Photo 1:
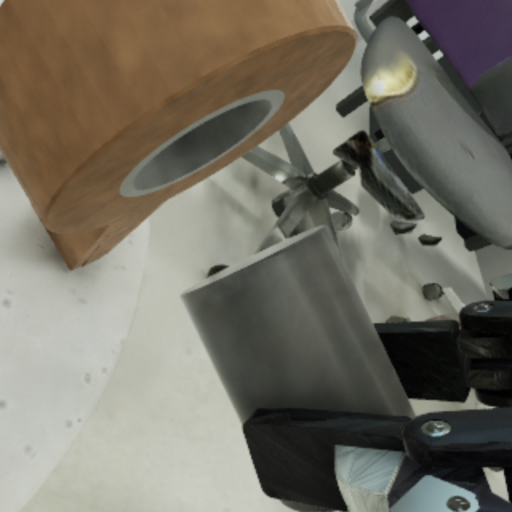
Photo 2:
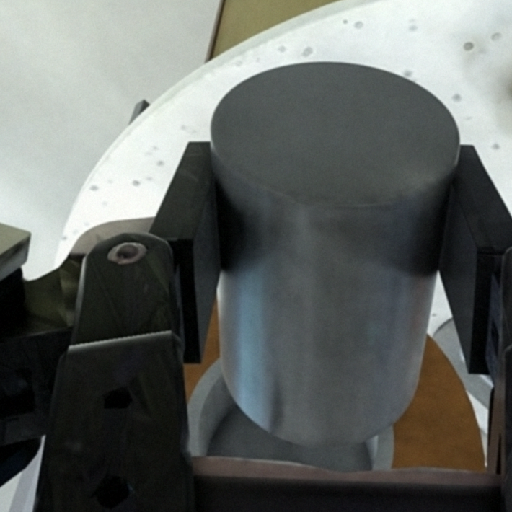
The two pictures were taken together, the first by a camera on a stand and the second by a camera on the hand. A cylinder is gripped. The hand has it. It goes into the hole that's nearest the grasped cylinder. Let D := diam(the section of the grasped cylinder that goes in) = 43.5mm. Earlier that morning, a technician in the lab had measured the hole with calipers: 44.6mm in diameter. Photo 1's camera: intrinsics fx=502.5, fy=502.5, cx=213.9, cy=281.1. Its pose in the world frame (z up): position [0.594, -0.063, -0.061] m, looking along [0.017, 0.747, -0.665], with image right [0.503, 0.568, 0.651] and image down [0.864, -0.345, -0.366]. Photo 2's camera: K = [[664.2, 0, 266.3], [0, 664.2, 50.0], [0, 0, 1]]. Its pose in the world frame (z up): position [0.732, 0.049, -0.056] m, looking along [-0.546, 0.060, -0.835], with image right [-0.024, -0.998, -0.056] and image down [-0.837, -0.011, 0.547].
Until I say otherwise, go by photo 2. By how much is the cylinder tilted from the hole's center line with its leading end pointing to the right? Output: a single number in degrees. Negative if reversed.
-1
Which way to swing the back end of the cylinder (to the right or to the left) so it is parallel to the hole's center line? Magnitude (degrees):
left, 1°
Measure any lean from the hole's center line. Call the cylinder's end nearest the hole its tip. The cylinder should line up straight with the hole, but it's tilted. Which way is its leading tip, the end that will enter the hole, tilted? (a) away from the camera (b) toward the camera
b
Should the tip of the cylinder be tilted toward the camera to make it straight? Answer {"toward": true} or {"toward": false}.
{"toward": false}
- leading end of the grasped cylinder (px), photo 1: (251, 259)
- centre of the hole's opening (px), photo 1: (202, 148)
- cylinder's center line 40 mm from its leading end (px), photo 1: (314, 391)
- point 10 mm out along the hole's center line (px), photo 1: (220, 179)
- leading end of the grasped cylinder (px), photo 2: (319, 351)
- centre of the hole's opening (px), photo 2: (287, 427)
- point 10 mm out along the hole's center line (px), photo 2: (287, 405)
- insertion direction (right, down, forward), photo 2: [0.02, 0.84, 0.55]
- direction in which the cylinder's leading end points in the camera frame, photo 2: [0.00, 0.88, 0.48]
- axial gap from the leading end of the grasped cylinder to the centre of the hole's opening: 33.6 mm
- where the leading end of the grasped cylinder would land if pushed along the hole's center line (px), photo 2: (316, 431)
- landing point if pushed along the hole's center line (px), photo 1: (188, 150)
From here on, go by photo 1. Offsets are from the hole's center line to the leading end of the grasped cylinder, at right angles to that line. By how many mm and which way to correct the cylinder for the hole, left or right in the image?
3.7 mm right
